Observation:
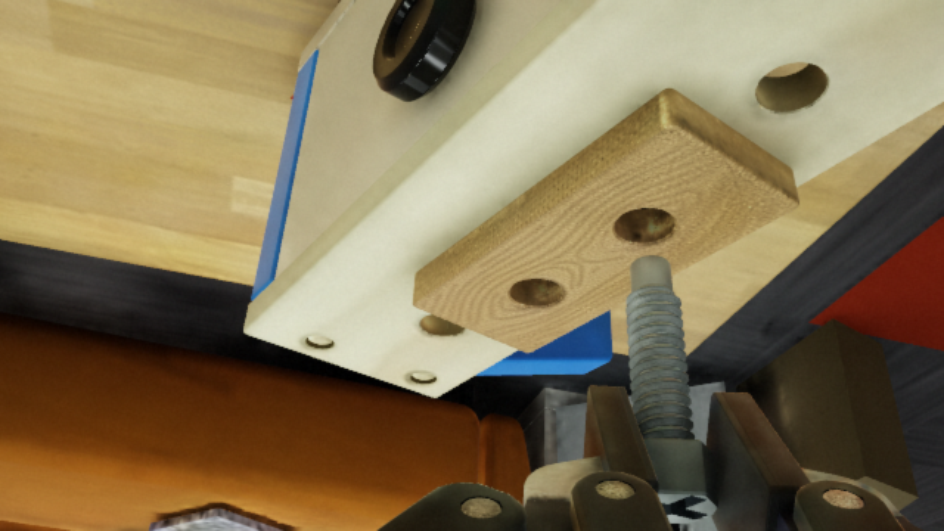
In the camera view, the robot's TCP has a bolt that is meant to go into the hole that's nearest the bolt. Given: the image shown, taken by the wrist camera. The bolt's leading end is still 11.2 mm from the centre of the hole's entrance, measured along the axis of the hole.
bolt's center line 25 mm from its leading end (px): [658, 371]
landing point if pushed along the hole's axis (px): [646, 222]
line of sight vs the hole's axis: 54°
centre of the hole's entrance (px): [644, 227]
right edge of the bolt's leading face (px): [670, 263]

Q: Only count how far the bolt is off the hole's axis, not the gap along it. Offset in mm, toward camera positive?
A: 1.8 mm

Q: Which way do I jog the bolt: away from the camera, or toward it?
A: away
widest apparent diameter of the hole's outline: 61 px
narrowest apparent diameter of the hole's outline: 35 px
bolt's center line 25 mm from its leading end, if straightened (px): [659, 371]
